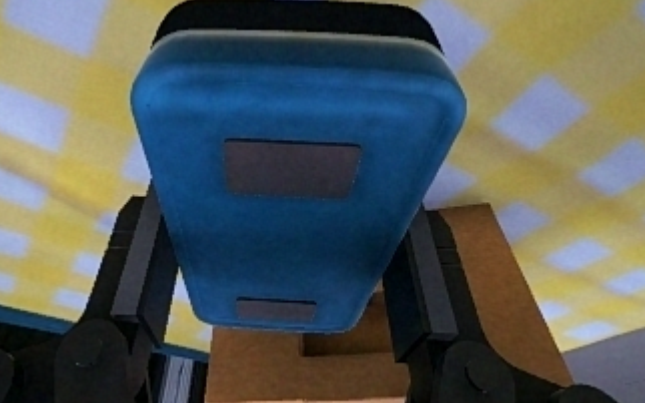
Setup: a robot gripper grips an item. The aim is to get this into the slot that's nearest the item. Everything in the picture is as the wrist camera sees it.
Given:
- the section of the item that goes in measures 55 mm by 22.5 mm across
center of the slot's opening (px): (366, 321)
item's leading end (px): (274, 299)
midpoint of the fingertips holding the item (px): (281, 208)
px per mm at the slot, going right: 2.5
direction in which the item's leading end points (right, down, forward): [-0.01, 0.68, 0.73]
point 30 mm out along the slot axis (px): (360, 288)
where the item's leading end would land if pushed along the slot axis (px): (289, 330)
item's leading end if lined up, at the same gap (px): (360, 289)

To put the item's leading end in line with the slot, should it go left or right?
right

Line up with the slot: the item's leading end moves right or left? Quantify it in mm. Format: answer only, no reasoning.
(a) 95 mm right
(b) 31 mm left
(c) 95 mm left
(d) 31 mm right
d

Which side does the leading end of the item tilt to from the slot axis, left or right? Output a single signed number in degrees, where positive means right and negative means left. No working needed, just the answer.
-13

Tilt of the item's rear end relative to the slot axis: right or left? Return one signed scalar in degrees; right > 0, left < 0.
13

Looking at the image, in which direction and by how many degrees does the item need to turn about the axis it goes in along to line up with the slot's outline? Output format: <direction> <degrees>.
counterclockwise 2

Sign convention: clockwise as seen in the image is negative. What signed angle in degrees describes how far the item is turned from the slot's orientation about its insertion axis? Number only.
-2

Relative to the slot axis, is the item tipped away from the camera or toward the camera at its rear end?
toward

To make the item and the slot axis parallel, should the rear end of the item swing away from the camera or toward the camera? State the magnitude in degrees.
away, 6°
